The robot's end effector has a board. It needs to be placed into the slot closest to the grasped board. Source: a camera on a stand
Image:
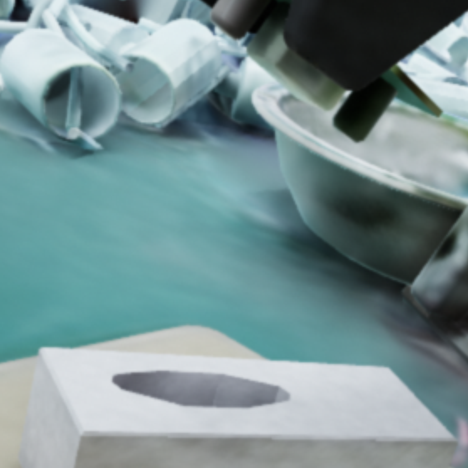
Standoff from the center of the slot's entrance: 52.9 mm
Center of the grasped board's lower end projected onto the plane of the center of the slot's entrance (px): (203, 405)
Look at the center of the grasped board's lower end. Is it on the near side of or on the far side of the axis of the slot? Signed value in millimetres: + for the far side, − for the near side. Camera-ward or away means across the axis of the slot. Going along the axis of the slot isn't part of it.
-6.0
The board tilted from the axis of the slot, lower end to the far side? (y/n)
No
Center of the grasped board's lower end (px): (287, 87)
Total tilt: 27 degrees
